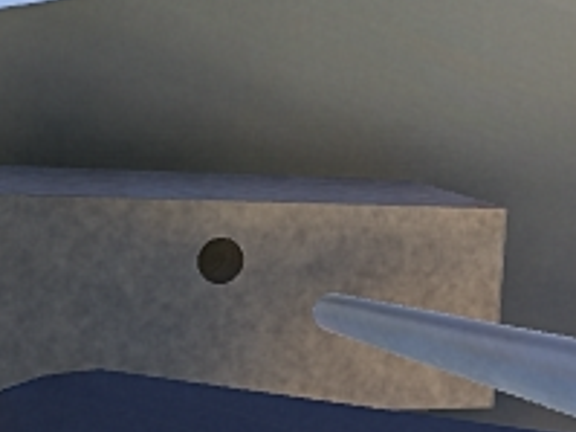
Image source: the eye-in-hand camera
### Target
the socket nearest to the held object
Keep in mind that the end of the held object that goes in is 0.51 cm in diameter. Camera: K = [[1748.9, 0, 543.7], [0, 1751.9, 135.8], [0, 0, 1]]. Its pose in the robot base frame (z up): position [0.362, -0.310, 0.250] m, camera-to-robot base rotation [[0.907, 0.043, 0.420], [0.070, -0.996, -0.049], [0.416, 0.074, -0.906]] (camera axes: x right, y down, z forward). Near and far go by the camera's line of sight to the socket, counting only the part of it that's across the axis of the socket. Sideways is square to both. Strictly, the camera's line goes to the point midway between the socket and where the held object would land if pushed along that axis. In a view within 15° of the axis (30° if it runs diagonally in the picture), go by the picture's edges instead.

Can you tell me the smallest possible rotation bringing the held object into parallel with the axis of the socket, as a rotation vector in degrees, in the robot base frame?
[3, -8, 0]
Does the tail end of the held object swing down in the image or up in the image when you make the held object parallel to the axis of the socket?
down
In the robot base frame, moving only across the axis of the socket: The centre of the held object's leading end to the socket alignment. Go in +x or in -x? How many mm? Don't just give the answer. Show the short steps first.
Move down in the image ≈ 0.8 mm, along [-0.46, -0.89, 0.00]
Move away from the camera ≈ -3.0 mm, along [0.89, -0.46, 0.00]
x: 0.8 × -0.46 + -3.0 × 0.89 = -3.0 mm
So: -x, 3.0 mm
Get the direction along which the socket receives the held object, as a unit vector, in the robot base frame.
[0.00, 0.00, -1.00]
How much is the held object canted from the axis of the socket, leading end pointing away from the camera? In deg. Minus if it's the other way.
-6
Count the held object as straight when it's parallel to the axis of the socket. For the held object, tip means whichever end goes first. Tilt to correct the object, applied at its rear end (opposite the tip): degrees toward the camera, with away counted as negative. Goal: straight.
6°
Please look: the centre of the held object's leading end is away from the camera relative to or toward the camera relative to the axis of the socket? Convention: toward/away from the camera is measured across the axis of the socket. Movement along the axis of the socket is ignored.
away
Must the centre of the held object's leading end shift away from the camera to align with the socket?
no
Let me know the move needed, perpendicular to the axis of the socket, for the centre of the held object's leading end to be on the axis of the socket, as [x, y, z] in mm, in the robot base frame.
[-3.0, 0.7, 0.0]
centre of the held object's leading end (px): [324, 310]
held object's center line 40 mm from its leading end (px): [520, 362]
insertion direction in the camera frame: [-0.42, -0.07, 0.91]
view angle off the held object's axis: 26 deg
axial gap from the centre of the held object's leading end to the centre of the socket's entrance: 33.0 mm
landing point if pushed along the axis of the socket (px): [244, 266]
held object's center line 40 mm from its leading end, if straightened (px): [464, 386]
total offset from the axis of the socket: 3.1 mm
